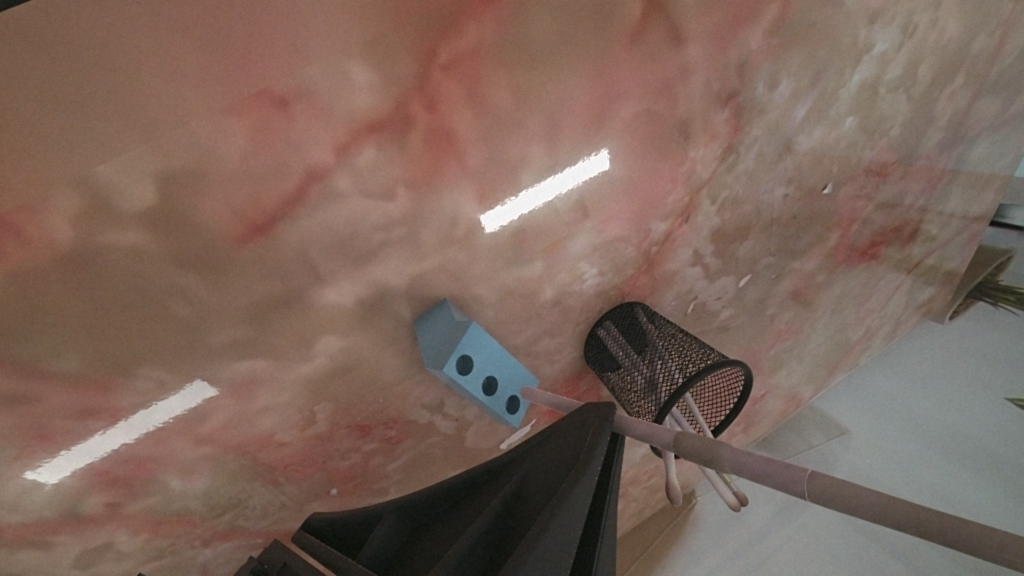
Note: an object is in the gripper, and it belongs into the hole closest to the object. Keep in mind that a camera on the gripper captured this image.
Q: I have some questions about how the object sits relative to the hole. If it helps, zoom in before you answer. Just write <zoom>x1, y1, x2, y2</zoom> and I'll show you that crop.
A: <zoom>450, 310, 590, 450</zoom>
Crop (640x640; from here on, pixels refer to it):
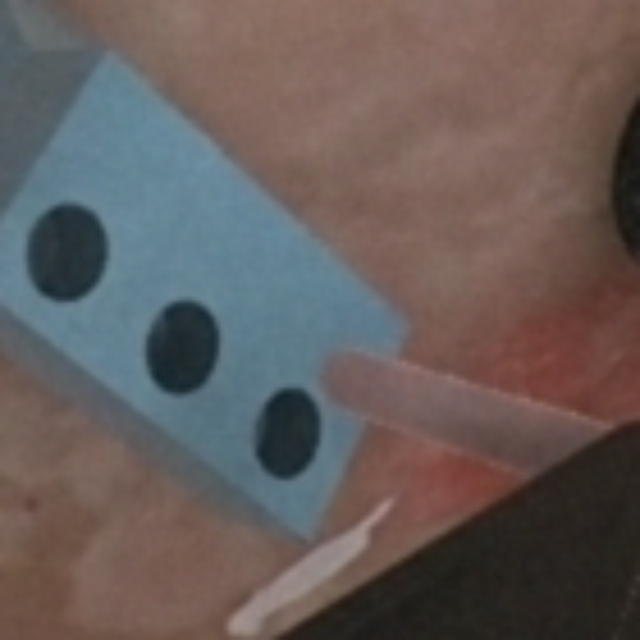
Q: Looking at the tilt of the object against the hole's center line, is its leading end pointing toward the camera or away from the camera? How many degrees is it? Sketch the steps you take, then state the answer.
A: Leading end at (331, 374)
30 mm back along its center line: (530, 438)
If it were straight, that would be at (551, 413)
The difference has a component of 16.1 px toward the camera
At about 7.13 px/mm, that's 16.1 / 7.13 = 2.3 mm
Its tail end leans asin(2.3 / 30) = 4° that way, so its leading end points away from the camera
Answer: away, 4°
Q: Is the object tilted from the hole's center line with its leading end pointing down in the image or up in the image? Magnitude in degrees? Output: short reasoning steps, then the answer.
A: Leading end at (331, 374)
30 mm back along its center line: (530, 438)
If it were straight, that would be at (551, 413)
The difference has a component of 28.5 px down in the image
At about 11.42 px/mm, that's 28.5 / 11.42 = 2.5 mm
Its tail end leans asin(2.5 / 30) = 5° that way, so its leading end points up in the image
Answer: up, 5°
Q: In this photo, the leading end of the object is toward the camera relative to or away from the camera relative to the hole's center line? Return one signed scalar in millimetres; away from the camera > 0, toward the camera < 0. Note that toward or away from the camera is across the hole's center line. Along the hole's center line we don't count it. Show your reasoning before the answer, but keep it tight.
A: Leading end at (331, 374), hole at (183, 347)
Gap along the axis ≈ 31.7 mm
Pushed straight in, it lands at (155, 342)
Its miss has a component of 28.3 px toward the camera
Scale that way ≈ 6.51 px/mm
Offset = 28.3 / 6.51 = 4.3 mm
Answer: -4.3
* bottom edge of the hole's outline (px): (174, 395)
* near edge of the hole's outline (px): (146, 340)
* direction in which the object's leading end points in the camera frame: [-0.58, 0.05, 0.82]
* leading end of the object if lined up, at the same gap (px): (360, 379)
